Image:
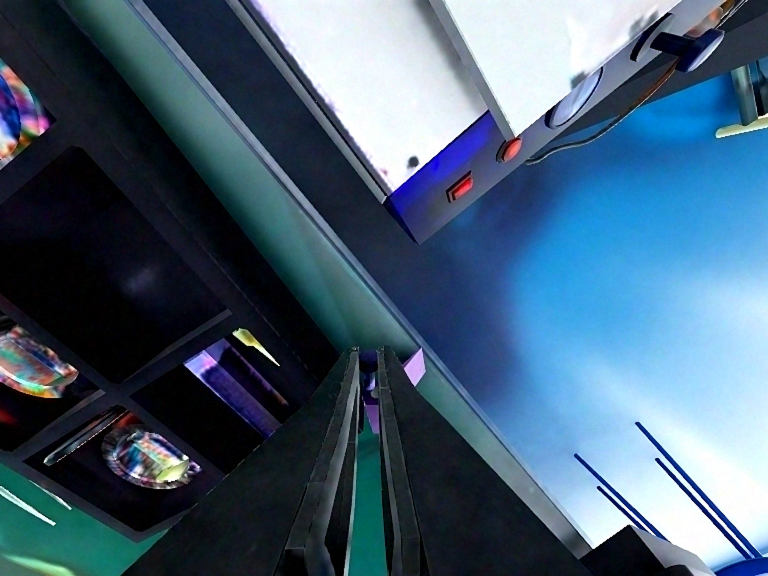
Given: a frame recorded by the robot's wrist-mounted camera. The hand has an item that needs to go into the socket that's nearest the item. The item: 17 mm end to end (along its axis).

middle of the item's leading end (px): (369, 386)
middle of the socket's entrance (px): (378, 392)
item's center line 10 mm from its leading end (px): (368, 368)
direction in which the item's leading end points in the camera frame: [0.00, 0.93, 0.38]
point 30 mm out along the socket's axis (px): (362, 332)
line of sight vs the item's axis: 45°
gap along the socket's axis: 0.0022 m
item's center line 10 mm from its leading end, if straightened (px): (364, 368)
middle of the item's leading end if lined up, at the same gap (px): (376, 388)
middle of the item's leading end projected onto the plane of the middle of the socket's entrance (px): (370, 390)
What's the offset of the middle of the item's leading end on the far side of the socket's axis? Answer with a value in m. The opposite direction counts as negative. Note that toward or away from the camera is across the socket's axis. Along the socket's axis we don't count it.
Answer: +0.0023
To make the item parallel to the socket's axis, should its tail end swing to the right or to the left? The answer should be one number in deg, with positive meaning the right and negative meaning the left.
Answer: -10
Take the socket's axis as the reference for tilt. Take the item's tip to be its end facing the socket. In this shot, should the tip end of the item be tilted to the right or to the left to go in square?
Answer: It should be tilted to the right.
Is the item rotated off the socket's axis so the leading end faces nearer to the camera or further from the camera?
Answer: further
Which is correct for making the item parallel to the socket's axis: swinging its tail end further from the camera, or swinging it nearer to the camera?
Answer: further
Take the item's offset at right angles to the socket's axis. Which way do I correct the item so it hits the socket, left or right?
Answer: right
